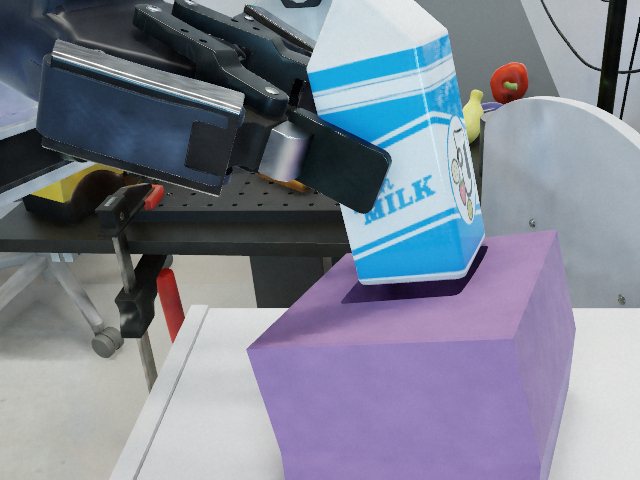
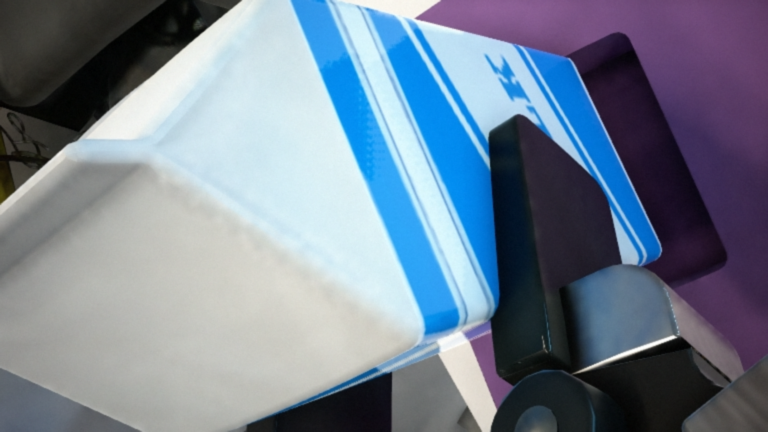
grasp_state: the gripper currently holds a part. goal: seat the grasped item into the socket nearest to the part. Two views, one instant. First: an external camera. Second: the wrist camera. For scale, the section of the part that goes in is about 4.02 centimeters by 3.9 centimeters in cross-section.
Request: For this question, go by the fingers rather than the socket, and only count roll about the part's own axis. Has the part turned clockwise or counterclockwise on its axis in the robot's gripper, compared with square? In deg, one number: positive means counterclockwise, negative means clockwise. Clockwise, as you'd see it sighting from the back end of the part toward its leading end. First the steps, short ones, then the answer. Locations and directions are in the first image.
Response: Across its leading end, its midline runs from [376, 265] to [476, 257]
Square in the fingers, that would run from [376, 266] to [476, 257]
So it's rolled about 1° clockwise
Final answer: -1
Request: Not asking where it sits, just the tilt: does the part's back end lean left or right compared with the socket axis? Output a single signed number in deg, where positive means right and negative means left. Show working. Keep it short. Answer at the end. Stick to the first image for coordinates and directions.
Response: Leading end at [424, 262]
50 mm back along its center line: [396, 129]
If it were straight, that would be at [391, 129]
The difference has a component of 4.6 px right
At about 2.92 px/mm, that's 4.6 / 2.92 = 1.6 mm
Its back end leans asin(1.6 / 50) = 2° that way, so its leading end points left
Final answer: 2
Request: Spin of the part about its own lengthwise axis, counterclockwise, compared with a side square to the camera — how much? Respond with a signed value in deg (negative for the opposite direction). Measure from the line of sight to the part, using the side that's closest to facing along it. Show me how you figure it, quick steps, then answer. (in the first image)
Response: Across its leading end, its midline runs from [376, 265] to [476, 257]
Square to the camera, that would run from [373, 272] to [477, 251]
So it's rolled about 19° clockwise
Final answer: -19
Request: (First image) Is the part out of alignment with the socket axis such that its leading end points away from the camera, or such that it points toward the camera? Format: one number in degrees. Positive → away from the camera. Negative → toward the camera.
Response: 1
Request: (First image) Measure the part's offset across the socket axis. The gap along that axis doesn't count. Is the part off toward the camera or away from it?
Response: away
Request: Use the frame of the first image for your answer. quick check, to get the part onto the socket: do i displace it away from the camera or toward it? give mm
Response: toward the camera, 4.6 mm
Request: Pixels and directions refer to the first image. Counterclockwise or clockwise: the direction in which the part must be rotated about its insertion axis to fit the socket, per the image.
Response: clockwise
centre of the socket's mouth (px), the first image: [416, 273]
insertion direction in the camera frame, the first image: [0.27, 0.93, 0.26]
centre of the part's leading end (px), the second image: [528, 198]
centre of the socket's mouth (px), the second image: [563, 194]
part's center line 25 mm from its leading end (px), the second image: [462, 205]
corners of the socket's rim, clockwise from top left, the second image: [424, 134], [622, 23], [734, 269], [511, 346]
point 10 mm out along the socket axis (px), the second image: [540, 199]
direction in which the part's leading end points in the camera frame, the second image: [0.57, -0.06, 0.82]
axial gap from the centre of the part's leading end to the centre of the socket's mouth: 1.9 mm
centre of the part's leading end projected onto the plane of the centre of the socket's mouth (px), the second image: [533, 197]
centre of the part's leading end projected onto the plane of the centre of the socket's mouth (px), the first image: [426, 266]
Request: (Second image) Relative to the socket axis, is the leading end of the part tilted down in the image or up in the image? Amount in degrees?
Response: 2° down
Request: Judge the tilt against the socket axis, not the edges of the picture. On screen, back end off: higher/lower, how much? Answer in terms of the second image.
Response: Higher, 2°
